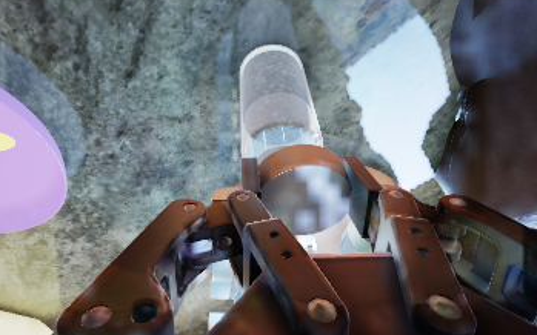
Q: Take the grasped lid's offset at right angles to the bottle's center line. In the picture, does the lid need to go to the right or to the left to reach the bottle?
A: It needs to go to the left.
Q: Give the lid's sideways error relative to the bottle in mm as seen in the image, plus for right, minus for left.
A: +5.8 mm
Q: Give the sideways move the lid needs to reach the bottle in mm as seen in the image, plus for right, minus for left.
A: -5.8 mm
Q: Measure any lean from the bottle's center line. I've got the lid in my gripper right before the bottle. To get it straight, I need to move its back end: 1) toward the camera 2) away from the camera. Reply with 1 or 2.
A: 2
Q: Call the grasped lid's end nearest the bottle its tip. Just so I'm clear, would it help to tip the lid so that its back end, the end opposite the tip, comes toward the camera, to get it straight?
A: No
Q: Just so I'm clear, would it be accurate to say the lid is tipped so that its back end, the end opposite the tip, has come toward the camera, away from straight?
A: Yes
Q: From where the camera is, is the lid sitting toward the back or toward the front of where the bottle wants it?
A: front
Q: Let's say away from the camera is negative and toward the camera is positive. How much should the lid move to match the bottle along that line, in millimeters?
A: -2.0 mm
